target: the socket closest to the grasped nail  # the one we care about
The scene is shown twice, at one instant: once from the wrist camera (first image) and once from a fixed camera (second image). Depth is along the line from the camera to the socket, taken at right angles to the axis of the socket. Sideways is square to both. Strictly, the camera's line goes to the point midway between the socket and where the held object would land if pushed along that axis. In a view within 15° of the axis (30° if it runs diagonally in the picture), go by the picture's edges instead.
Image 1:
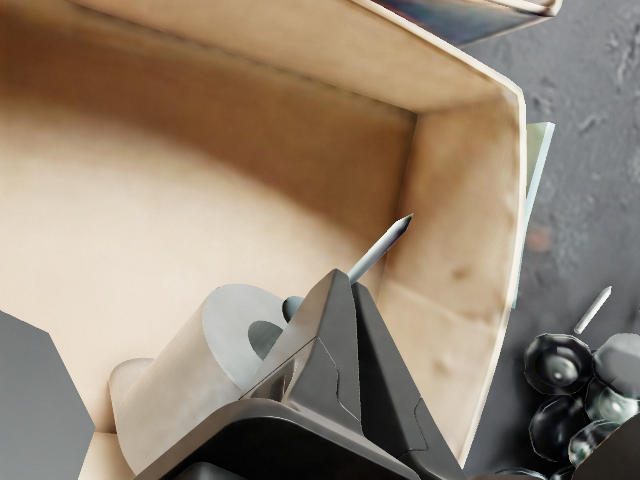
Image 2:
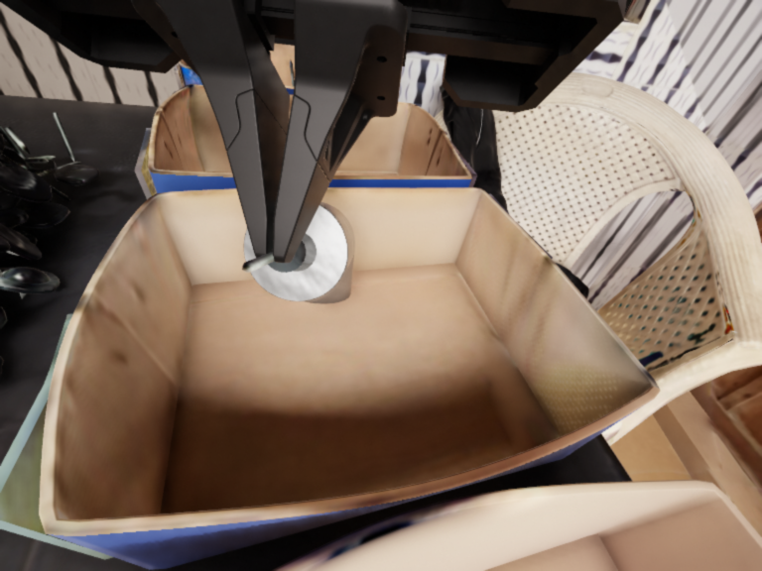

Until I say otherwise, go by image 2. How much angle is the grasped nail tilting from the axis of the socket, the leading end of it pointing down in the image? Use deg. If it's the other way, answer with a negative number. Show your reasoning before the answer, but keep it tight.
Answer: Leading end at (285,251)
30 mm back along its center line: (258,263)
If it were straight, that would be at (258,261)
The difference has a component of 1.2 px down in the image
At about 3.33 px/mm, that's 1.2 / 3.33 = 0.4 mm
Its tail end leans asin(0.4 / 30) = 1° that way, so its leading end points up in the image
So: -1
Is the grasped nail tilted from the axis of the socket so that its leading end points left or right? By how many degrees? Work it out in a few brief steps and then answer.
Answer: Leading end at (285,251)
30 mm back along its center line: (258,263)
If it were straight, that would be at (258,261)
The difference has a component of 0.0 px left
At about 3.36 px/mm, that's 0.0 / 3.36 = 0.0 mm
Its tail end leans asin(0.0 / 30) = 0° that way
So: 0°
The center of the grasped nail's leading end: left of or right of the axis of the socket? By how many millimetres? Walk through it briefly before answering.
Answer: Leading end at (285,251), socket at (295,251)
Gap along the axis ≈ 11.1 mm
Pushed straight in, it lands at (292,248)
Its miss has a component of 3.0 px left
Scale that way ≈ 2.4 px/mm
Offset = 3.0 / 2.4 = 1.2 mm
So: Left, 1.2 mm
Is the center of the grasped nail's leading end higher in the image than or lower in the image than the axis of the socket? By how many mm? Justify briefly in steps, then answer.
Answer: Leading end at (285,251), socket at (295,251)
Gap along the axis ≈ 11.1 mm
Pushed straight in, it lands at (292,248)
Its miss has a component of 2.8 px up in the image
Scale that way ≈ 2.4 px/mm
Offset = 2.8 / 2.4 = 1.2 mm
So: Higher, 1.2 mm
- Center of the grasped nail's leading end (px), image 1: (305,324)
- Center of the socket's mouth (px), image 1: (275,346)
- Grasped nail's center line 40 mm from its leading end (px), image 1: (409,214)
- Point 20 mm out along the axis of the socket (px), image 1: (322,297)
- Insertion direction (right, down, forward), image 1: [-0.61, 0.68, 0.41]
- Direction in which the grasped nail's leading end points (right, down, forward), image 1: [-0.61, 0.68, 0.40]
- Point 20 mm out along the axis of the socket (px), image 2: (282,257)
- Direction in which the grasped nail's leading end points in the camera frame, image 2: [-0.01, -0.22, 0.98]
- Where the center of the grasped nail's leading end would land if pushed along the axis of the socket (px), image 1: (279,351)
